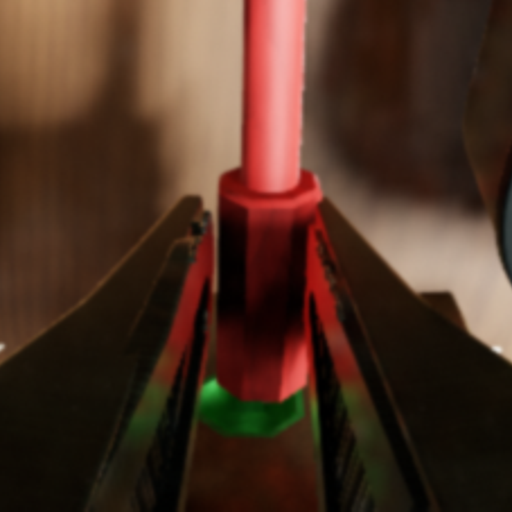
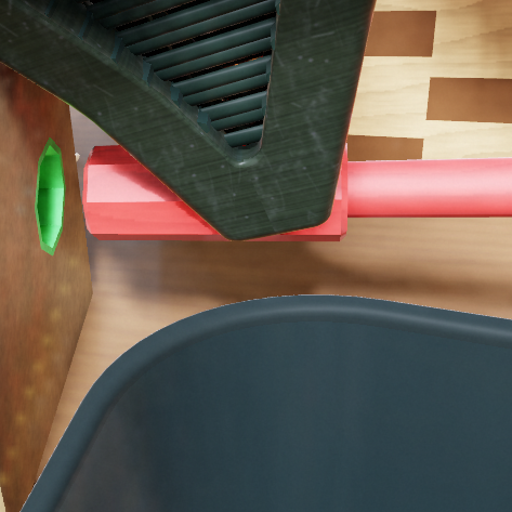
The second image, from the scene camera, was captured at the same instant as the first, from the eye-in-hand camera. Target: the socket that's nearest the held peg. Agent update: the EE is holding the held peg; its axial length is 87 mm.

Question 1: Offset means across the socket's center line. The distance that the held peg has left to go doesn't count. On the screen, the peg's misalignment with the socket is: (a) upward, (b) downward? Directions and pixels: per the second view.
(a) upward
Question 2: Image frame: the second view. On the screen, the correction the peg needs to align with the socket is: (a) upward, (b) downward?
(b) downward
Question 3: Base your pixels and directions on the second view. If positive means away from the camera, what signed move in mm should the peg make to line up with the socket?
+2.4 mm
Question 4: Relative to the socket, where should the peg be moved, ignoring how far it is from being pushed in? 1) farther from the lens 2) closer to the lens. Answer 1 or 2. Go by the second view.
1
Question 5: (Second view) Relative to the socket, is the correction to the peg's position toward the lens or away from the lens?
Away from the lens
